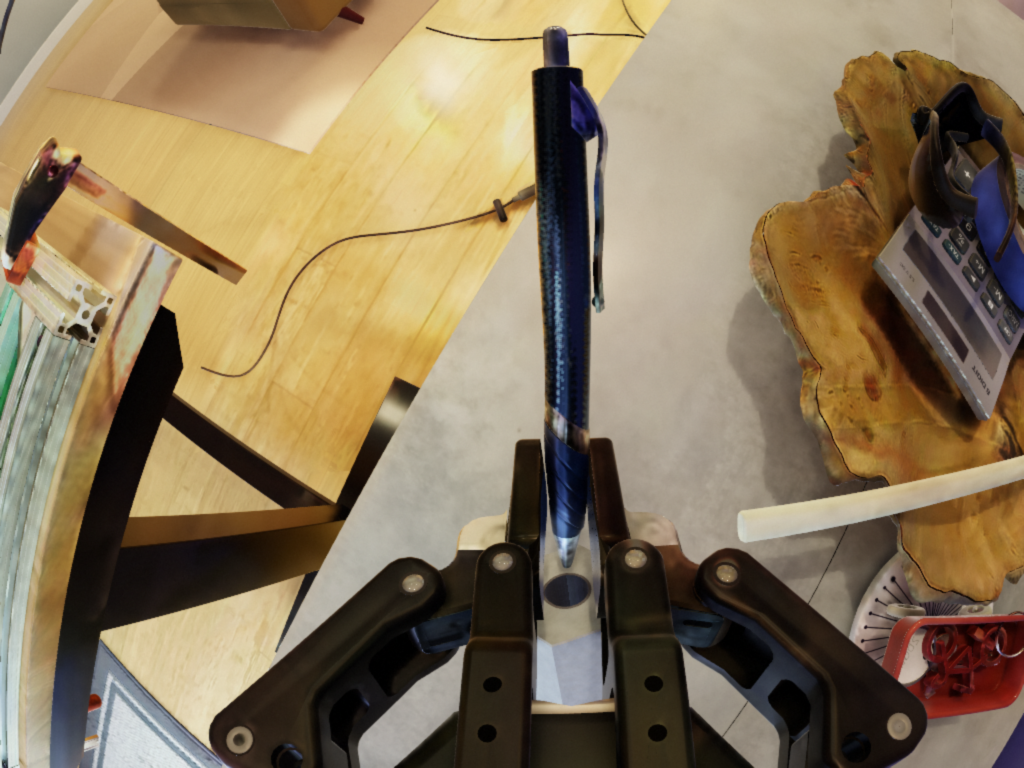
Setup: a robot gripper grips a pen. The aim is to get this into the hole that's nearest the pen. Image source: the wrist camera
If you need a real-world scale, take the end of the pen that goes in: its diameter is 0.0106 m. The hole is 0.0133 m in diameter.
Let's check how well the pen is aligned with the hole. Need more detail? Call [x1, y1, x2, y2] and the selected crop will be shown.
[460, 430, 650, 620]
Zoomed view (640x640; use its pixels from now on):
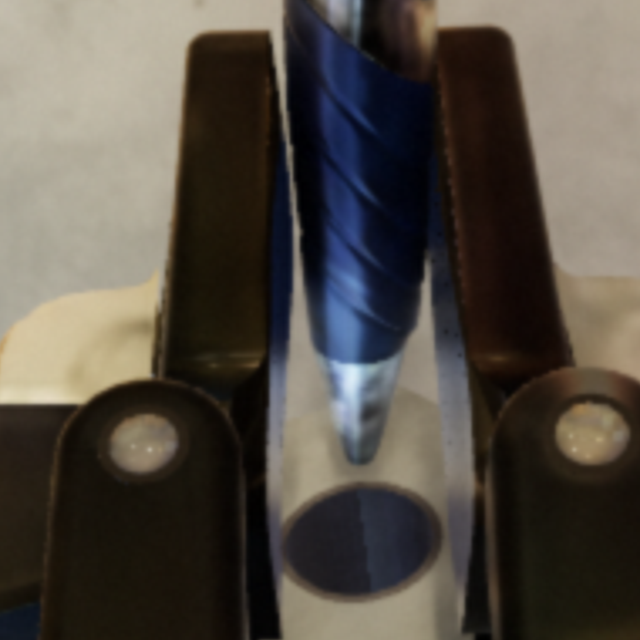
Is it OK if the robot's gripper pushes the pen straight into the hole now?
No. Tilt the pen's back end 6.1° to the left, pivoting on its leading end. Move the pen 1 mm to the left and 7 mm toward the viewer. Then push it straight in.
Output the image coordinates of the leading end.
(359, 454)
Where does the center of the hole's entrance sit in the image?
(359, 540)
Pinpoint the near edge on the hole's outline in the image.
(366, 594)
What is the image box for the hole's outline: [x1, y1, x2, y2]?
[285, 488, 433, 595]
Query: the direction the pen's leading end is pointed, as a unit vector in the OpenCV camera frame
[0.05, 0.91, 0.41]
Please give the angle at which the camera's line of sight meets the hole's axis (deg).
43.0°
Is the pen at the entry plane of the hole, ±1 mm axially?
No
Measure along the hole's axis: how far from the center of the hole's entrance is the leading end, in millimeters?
4 mm
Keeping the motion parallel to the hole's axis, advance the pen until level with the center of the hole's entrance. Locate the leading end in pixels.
(364, 485)
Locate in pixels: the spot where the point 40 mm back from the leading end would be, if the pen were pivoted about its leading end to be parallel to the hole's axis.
(308, 91)
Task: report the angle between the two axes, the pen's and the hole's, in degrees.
6.2°
